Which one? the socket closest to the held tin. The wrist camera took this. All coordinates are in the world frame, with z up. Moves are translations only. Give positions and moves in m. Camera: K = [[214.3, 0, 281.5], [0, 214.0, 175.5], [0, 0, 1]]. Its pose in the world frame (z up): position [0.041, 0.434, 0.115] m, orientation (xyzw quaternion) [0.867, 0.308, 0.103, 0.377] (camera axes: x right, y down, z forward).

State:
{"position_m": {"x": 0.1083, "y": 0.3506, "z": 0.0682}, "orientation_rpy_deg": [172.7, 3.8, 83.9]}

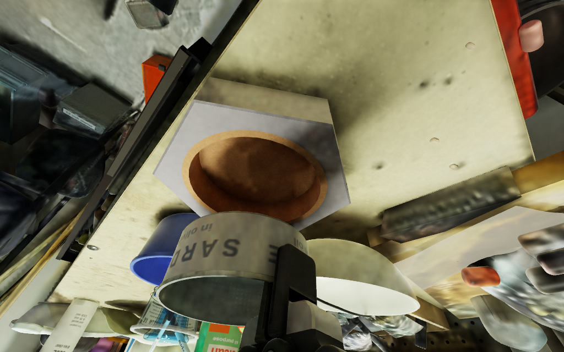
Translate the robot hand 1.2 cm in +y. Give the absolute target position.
{"x": 0.1083, "y": 0.3626, "z": 0.0682}
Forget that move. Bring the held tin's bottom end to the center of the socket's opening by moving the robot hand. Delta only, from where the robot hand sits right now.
{"x": -0.0140, "y": 0.0262, "z": -0.0257}
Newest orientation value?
[172.7, 3.8, 83.9]
